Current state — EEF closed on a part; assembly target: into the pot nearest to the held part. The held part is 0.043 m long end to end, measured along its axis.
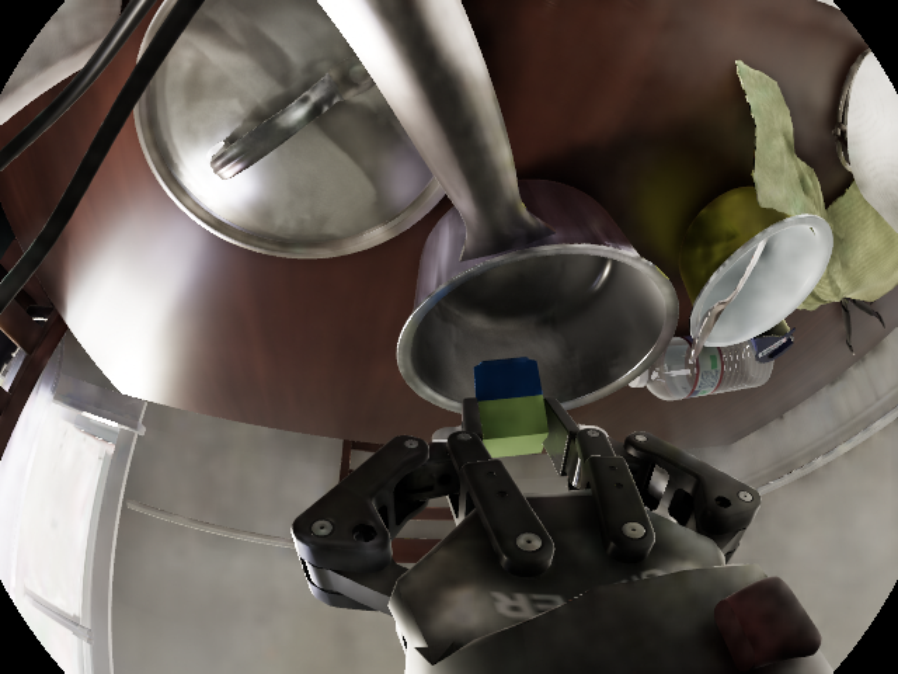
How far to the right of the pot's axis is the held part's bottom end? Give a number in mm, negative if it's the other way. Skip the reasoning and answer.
-22.1
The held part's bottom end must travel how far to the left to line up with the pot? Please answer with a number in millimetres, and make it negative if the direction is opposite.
-22.1
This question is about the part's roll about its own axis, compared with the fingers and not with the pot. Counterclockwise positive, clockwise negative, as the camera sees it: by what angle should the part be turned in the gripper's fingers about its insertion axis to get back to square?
-9°
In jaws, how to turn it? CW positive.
+9°
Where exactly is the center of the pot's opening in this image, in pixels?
(543, 356)
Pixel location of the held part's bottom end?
(504, 371)
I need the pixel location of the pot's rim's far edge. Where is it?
(546, 408)
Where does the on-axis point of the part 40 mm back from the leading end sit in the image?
(512, 441)
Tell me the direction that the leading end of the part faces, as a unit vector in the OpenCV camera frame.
[-0.03, -0.81, 0.58]
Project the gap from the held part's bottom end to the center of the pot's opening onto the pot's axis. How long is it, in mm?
2.3 mm
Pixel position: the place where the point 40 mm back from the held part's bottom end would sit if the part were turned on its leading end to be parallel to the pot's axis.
(513, 441)
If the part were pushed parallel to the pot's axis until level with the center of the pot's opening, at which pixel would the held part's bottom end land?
(503, 367)
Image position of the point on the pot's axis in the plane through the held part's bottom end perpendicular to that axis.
(543, 360)
